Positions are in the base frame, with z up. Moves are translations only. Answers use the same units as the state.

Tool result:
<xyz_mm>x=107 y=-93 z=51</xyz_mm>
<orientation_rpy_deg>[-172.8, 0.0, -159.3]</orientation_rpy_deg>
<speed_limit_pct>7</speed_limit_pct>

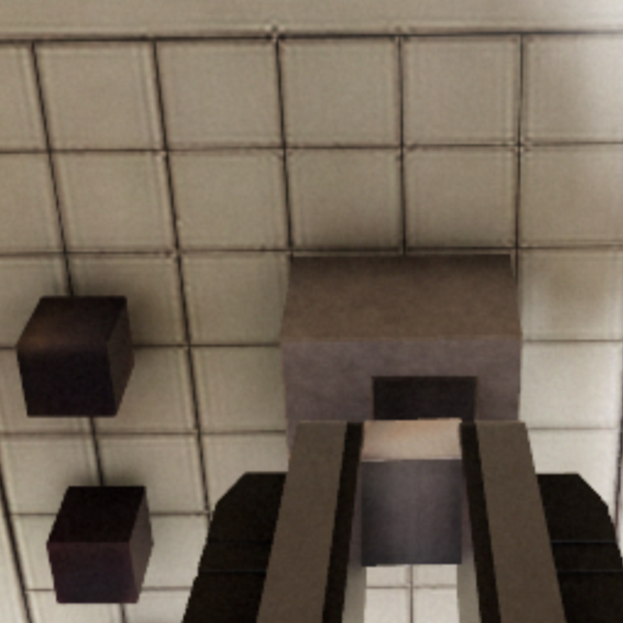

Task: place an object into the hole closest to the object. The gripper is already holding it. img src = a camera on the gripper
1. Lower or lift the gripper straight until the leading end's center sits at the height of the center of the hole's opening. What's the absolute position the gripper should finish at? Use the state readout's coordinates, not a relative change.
x=107 y=-93 z=43
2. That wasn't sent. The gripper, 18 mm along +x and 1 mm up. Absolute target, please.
x=125 y=-93 z=52
